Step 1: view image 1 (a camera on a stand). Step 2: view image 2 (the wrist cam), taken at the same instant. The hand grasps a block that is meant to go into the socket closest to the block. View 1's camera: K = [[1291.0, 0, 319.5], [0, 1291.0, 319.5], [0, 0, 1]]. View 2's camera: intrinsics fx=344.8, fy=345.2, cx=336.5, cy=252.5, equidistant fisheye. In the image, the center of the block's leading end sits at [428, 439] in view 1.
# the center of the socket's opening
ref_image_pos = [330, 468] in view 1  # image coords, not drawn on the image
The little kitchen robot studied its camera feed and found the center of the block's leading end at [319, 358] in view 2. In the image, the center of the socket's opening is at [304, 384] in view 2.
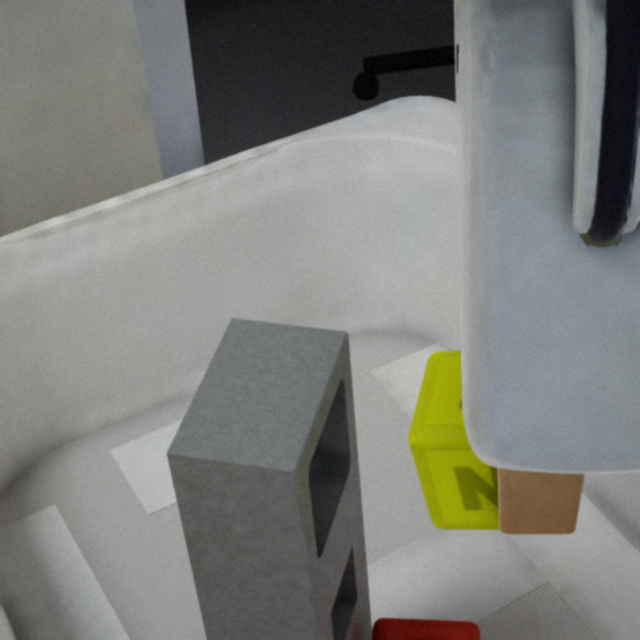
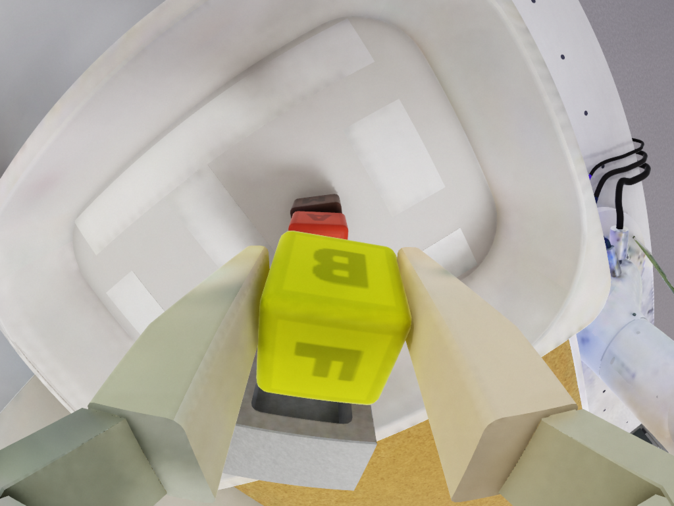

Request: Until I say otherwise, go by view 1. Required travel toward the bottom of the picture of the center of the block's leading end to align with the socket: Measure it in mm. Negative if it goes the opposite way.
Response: 11.0

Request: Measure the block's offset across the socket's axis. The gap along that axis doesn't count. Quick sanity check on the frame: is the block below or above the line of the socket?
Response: Above

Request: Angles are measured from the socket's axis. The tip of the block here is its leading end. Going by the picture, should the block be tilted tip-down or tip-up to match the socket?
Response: tip-up

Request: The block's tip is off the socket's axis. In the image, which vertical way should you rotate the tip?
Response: Up

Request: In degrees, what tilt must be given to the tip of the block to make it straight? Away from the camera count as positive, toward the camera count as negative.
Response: -7°

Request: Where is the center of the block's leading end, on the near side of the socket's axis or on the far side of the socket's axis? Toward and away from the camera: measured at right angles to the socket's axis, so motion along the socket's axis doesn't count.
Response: near side

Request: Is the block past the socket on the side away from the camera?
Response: No
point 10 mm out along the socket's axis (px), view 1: [366, 473]
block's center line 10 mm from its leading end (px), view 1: [466, 439]
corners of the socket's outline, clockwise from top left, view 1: [343, 373], [351, 466], [318, 564], [307, 470]
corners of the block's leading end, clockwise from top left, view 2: [274, 315], [368, 329], [374, 408], [257, 393]
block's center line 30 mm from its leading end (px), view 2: [337, 280]
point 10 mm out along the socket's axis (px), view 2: [308, 365]
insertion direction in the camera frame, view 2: [-0.21, 0.92, 0.34]
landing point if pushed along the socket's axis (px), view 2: [305, 417]
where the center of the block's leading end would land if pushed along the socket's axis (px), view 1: [325, 425]
